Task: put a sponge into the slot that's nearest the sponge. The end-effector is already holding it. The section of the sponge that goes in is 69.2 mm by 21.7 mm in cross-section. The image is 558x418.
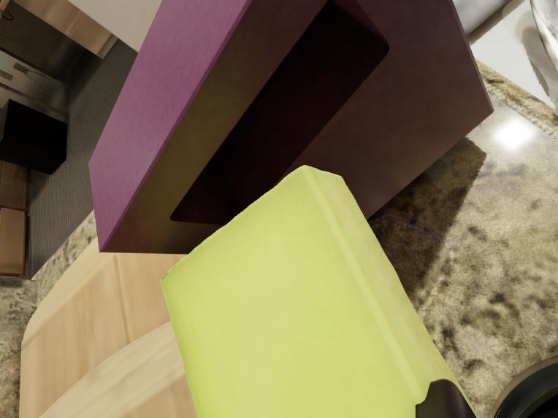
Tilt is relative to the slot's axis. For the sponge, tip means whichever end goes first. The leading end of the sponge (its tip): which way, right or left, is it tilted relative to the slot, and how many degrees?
Right, 4°
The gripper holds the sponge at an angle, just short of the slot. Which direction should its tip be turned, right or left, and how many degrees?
Left, 4 degrees
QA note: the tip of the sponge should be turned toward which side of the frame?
Left
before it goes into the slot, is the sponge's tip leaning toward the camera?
yes
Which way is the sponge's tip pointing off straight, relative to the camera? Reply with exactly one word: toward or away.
toward
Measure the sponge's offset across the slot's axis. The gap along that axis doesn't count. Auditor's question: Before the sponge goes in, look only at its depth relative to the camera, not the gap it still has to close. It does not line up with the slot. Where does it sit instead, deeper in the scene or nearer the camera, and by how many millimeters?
Deeper in the scene, 19.4 mm
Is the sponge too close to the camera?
No.
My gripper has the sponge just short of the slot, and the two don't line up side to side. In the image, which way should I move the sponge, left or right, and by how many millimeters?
Right, 20.2 mm
